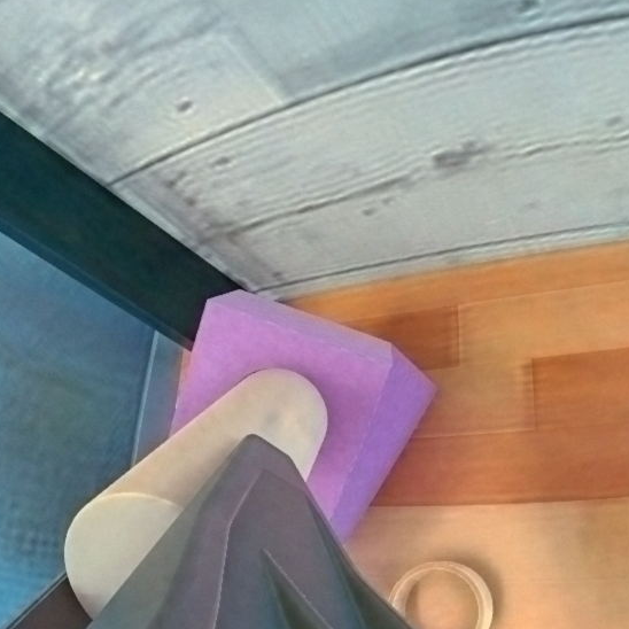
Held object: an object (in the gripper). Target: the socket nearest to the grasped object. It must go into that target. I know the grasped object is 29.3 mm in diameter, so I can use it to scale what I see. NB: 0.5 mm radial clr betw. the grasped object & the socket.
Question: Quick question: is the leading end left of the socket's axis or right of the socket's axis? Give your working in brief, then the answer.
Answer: Leading end at (277, 417), socket at (274, 418)
Gap along the axis ≈ 2.0 mm
Pushed straight in, it lands at (278, 415)
Its miss has a component of 4.5 px right
Scale that way ≈ 3.36 px/mm
Offset = 4.5 / 3.36 = 1.3 mm
So: Right
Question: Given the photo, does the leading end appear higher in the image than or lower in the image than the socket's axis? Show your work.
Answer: Leading end at (277, 417), socket at (274, 418)
Gap along the axis ≈ 2.0 mm
Pushed straight in, it lands at (278, 415)
Its miss has a component of 3.4 px up in the image
Scale that way ≈ 3.25 px/mm
Offset = 3.4 / 3.25 = 1.0 mm
So: Higher
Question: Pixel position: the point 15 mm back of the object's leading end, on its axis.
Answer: (266, 432)
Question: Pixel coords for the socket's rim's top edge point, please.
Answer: (273, 368)
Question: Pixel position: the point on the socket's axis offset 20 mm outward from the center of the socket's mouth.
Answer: (259, 441)
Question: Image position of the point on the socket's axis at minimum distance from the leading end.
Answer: (273, 420)
